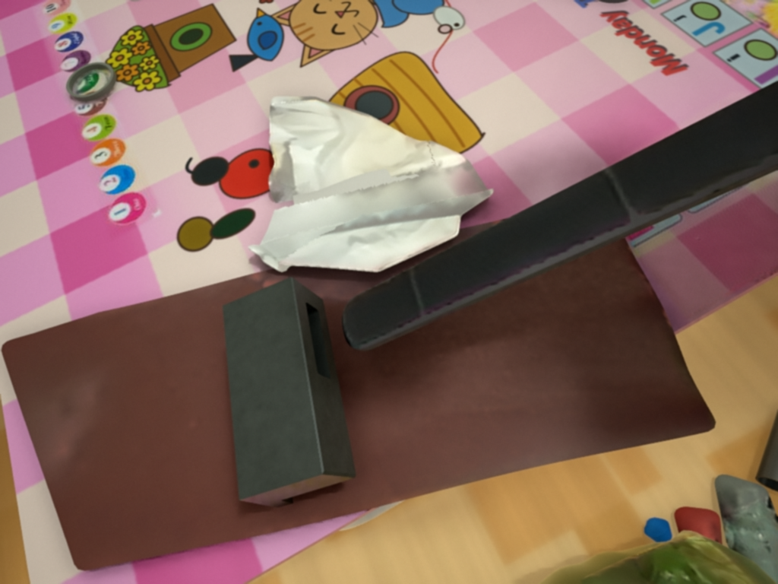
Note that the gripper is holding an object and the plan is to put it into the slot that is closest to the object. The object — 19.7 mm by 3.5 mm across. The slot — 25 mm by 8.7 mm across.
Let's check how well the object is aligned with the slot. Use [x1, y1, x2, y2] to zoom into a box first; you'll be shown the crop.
[300, 200, 560, 460]
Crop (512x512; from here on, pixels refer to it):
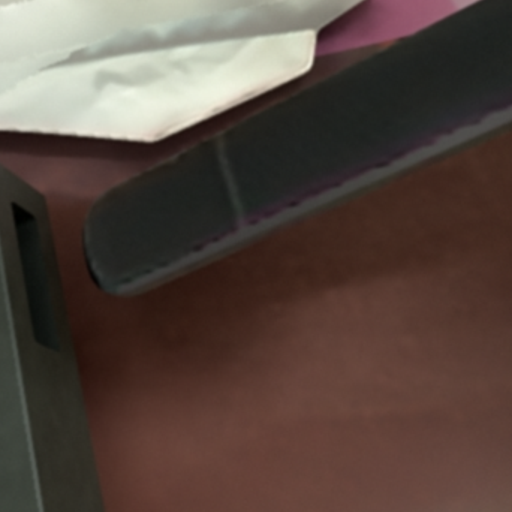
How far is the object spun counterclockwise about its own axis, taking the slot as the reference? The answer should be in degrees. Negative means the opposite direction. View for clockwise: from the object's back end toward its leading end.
+1
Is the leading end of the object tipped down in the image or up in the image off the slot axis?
Down
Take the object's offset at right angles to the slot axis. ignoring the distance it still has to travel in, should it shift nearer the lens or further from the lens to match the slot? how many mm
nearer the lens, 16.6 mm
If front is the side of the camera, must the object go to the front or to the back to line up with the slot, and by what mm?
To the front, 16.6 mm.
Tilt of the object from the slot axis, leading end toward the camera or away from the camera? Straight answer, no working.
Away
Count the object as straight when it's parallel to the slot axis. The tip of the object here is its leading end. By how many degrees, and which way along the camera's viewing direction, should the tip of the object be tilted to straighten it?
15° toward the camera
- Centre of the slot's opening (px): [35, 275]
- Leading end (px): [89, 256]
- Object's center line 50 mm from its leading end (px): [331, 140]
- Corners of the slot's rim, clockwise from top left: [10, 199], [35, 216], [60, 353], [34, 341]
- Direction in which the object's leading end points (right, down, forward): [-0.79, 0.39, 0.47]
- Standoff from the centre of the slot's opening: 4.0 mm
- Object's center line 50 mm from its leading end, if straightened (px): [355, 155]
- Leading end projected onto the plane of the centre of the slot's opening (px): [69, 263]
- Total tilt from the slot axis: 15°
